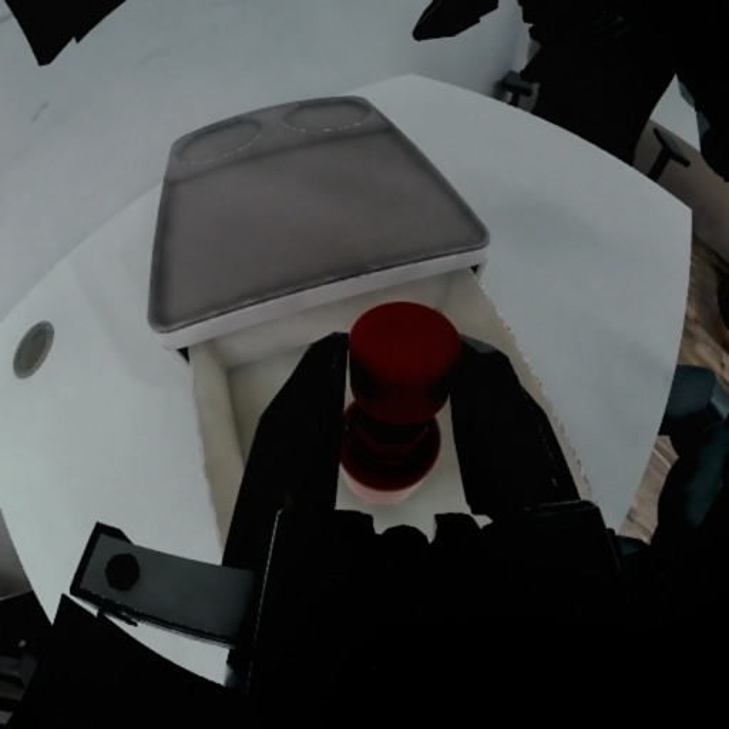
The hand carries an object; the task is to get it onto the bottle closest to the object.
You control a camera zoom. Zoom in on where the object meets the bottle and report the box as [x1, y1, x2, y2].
[330, 310, 490, 470]
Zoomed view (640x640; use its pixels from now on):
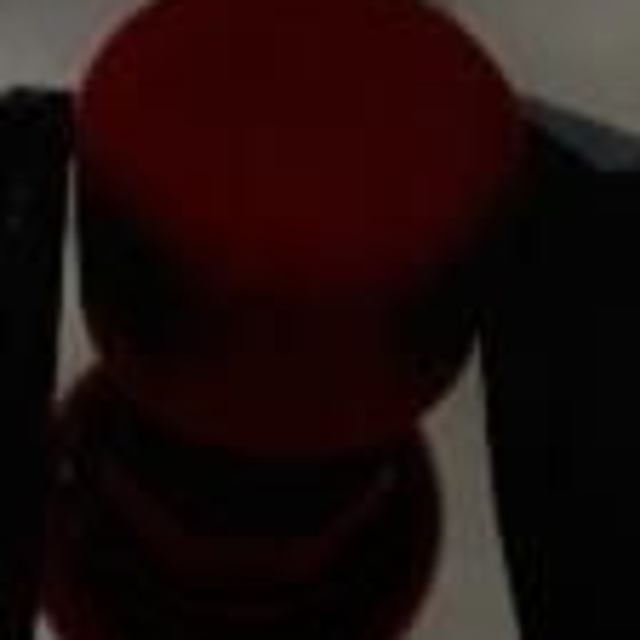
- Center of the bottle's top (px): [256, 387]
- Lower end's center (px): [281, 287]
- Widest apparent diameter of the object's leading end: 402 px
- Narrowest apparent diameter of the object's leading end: 317 px
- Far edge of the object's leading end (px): [307, 143]
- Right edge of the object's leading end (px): [479, 319]
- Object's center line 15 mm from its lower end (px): [299, 152]
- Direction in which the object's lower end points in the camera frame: [-0.01, 0.65, 0.76]
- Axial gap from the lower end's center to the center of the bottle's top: 5.7 mm
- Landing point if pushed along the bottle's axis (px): [275, 318]
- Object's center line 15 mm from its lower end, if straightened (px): [298, 191]

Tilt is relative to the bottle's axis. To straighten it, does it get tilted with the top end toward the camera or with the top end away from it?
Top toward

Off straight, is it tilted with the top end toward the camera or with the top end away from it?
Top away

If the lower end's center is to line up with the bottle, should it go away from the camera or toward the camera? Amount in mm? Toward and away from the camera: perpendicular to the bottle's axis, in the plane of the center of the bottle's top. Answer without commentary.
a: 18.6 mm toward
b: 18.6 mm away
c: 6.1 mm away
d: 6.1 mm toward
d
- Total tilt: 12.5 deg
